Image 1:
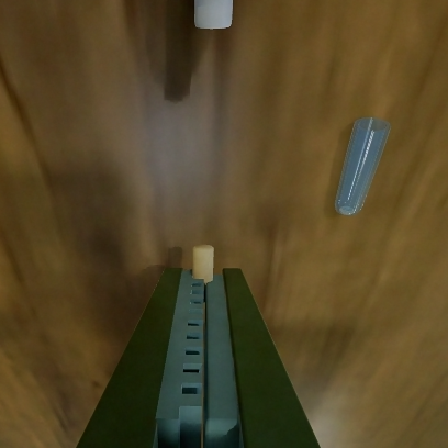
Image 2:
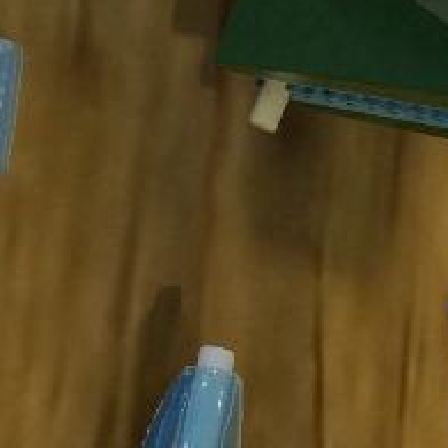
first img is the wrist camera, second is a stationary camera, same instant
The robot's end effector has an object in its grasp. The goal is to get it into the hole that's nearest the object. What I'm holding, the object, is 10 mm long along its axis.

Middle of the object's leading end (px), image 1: [203, 246]
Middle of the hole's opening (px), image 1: [213, 25]
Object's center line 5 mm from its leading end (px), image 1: [202, 275]
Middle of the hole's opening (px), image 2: [217, 351]
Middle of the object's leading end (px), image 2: [261, 126]
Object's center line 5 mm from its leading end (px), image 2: [276, 89]
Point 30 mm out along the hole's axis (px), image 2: [261, 121]
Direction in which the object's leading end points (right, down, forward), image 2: [-0.38, 0.93, 0.03]
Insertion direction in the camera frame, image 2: [-0.18, 0.96, -0.20]
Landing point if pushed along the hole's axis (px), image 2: [217, 354]
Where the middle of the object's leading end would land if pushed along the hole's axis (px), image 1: [206, 24]
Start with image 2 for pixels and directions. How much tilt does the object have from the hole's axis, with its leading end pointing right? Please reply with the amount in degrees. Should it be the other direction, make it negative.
-11
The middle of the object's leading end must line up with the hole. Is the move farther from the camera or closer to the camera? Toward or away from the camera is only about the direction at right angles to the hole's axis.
Closer
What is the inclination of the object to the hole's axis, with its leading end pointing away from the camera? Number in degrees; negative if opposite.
+14
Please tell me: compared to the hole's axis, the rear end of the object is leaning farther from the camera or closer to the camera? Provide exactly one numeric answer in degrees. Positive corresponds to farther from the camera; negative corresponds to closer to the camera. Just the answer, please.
-14
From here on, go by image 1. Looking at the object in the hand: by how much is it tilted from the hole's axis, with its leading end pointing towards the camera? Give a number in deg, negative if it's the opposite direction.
-18
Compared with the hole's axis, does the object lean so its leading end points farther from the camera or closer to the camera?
Farther
